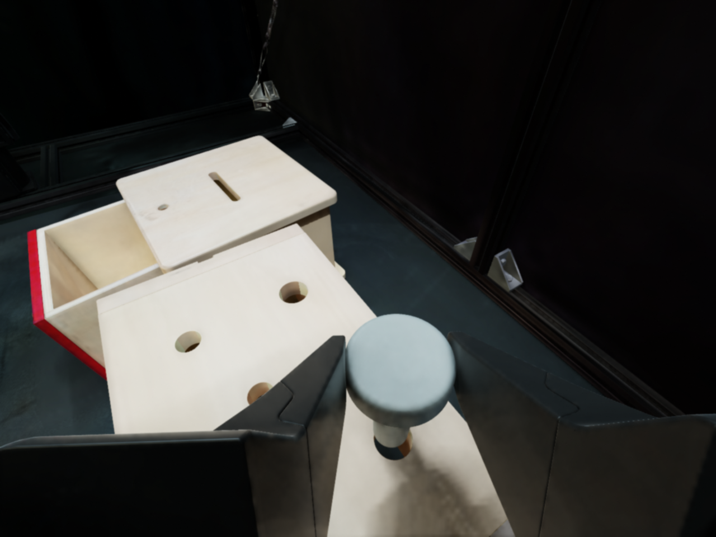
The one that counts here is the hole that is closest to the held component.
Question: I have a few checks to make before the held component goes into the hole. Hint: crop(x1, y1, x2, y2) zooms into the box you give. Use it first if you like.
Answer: crop(310, 340, 460, 490)
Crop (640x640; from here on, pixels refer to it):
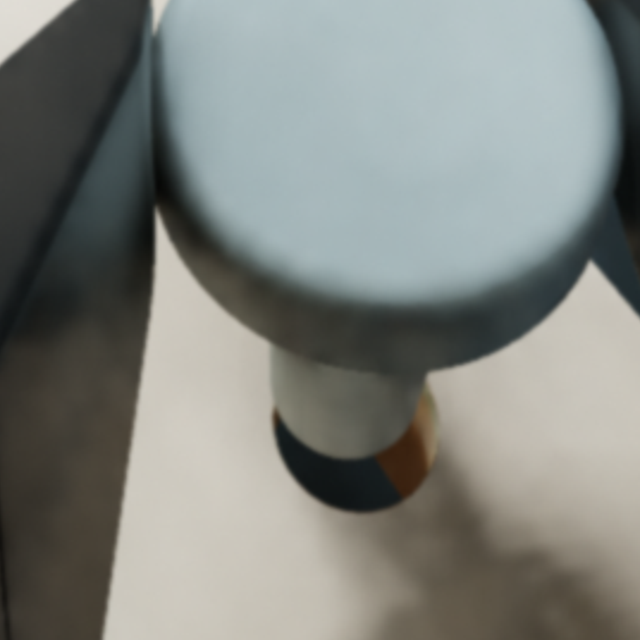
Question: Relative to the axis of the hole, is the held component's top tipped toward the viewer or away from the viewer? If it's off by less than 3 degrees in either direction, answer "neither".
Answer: neither
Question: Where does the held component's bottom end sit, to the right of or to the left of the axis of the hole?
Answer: left
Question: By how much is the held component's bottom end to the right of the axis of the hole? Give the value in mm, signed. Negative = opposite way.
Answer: -1.6
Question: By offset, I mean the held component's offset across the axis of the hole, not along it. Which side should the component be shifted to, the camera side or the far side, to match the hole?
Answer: The camera side, 1.6 mm.
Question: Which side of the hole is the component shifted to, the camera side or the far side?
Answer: The far side, 1.6 mm.
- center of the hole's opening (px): (355, 421)
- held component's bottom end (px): (344, 380)
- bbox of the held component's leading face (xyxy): [269, 306, 420, 461]
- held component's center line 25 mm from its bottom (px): (359, 263)
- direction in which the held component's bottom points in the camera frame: [0.02, 0.71, 0.70]
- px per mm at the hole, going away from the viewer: 10.9
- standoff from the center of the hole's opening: 5.3 mm
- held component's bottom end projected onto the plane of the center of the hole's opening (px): (341, 400)
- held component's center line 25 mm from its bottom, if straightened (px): (361, 269)
